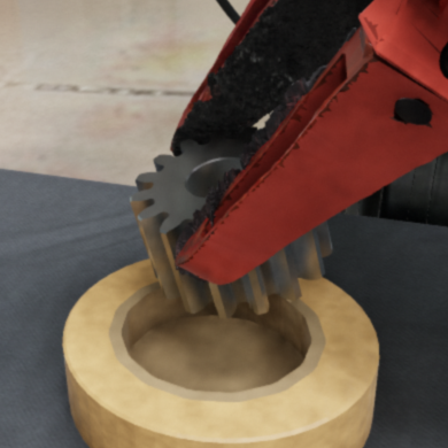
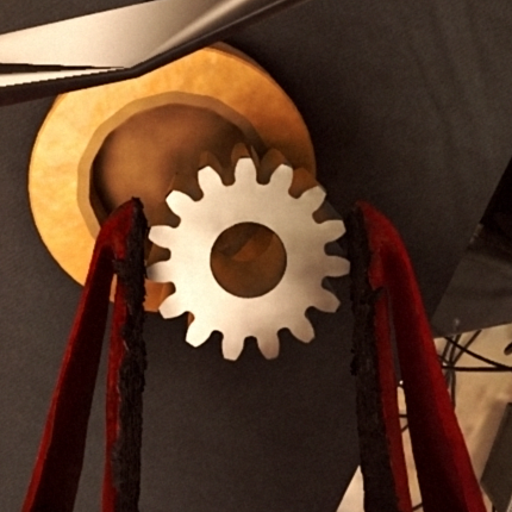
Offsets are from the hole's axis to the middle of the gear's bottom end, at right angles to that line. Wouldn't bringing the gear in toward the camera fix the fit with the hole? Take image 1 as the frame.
Yes
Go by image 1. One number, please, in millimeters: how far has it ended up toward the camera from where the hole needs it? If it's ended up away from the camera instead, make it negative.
-16.0 mm
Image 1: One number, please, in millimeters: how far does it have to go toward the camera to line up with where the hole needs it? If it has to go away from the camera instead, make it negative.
+16.0 mm
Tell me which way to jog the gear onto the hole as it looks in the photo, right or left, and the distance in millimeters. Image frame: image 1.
Left, 6.3 millimeters
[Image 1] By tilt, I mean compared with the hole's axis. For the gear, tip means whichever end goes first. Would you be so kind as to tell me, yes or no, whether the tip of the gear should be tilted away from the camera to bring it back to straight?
No
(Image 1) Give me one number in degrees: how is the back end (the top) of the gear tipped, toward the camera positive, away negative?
+7°
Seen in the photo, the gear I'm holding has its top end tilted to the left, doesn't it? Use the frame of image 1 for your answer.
Yes
